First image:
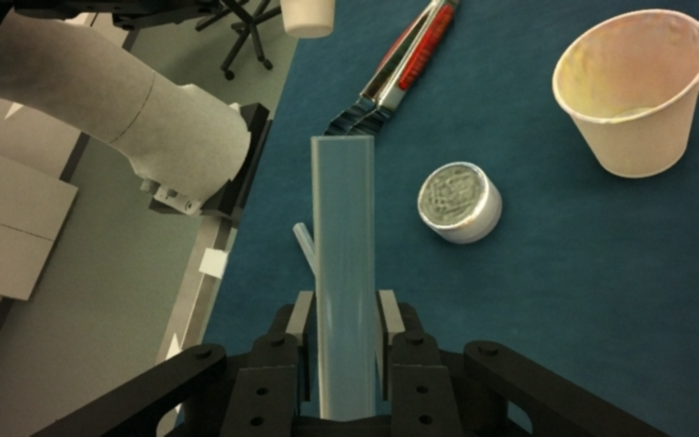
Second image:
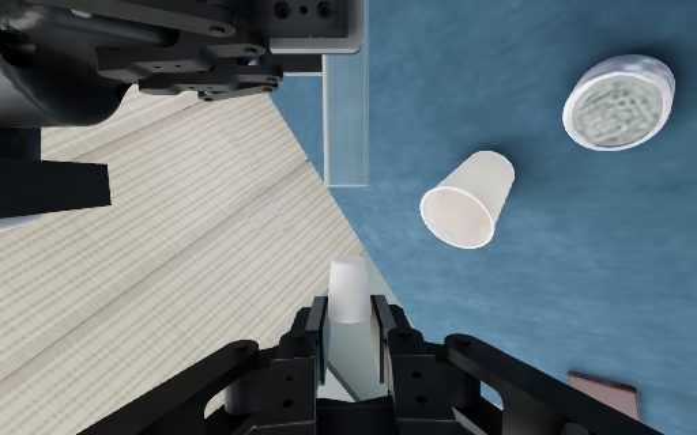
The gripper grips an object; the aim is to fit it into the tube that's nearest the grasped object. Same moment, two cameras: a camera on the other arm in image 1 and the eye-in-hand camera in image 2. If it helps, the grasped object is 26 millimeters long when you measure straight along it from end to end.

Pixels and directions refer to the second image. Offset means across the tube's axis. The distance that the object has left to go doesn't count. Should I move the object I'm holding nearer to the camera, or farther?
I should move it farther.
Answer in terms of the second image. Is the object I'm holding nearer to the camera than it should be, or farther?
It's nearer than it should be.
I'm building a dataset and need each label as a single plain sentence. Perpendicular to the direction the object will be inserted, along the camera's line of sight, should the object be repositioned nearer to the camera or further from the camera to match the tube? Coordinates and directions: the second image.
It should be repositioned further from the camera.
